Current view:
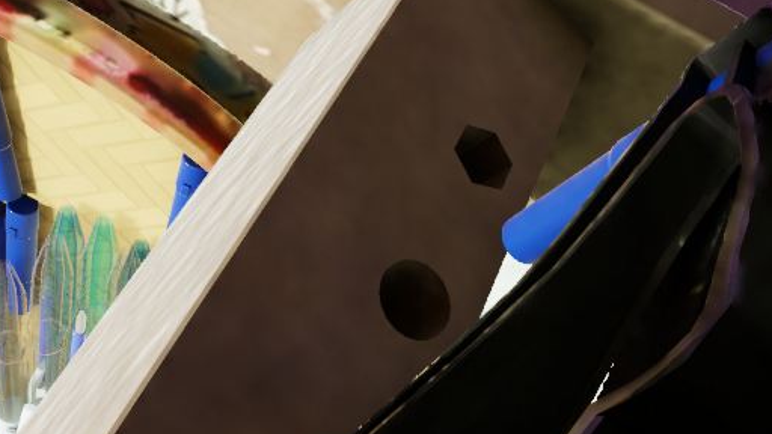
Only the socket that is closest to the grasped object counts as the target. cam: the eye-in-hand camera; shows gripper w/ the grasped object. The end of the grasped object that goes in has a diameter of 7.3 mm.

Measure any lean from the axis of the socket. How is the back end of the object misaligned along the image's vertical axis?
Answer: Tilted up

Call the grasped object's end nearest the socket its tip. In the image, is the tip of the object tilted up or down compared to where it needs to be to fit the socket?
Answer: down

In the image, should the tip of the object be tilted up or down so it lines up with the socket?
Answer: up

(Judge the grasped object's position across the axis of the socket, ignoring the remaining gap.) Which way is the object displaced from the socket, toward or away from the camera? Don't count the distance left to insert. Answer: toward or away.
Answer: away

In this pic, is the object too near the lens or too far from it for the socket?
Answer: Too far
